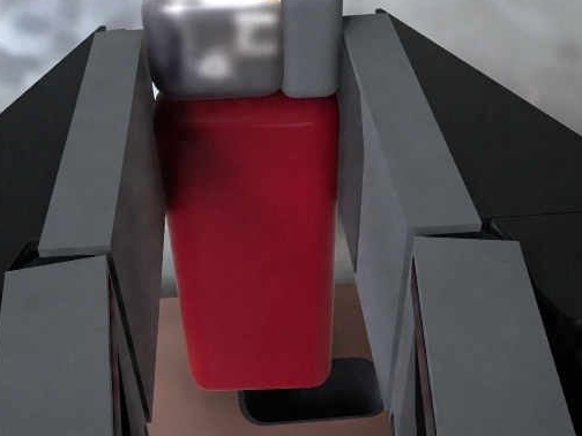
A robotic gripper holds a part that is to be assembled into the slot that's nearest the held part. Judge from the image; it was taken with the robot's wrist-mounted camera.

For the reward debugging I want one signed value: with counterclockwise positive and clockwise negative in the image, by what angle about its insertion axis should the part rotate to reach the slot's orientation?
3°
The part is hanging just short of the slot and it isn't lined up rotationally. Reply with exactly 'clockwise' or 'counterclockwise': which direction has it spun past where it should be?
clockwise
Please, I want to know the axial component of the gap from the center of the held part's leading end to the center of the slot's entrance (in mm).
9.8 mm
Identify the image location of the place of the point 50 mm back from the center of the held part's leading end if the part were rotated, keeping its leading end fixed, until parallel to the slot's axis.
[250, 158]
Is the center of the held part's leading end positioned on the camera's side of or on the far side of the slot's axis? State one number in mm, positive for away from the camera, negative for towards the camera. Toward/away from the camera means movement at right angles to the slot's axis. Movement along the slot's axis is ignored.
-2.7
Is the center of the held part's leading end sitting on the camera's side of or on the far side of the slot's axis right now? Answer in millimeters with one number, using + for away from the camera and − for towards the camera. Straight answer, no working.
-2.7
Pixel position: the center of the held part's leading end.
[260, 371]
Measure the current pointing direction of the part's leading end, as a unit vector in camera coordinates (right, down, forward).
[0.06, 0.82, 0.57]
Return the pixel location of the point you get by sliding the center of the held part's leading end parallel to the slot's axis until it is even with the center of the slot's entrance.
[261, 401]
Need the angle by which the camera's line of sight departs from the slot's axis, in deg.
33°
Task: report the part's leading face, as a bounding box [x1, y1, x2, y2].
[196, 348, 324, 395]
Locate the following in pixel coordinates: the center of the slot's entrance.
[311, 390]
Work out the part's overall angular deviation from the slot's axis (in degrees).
0°
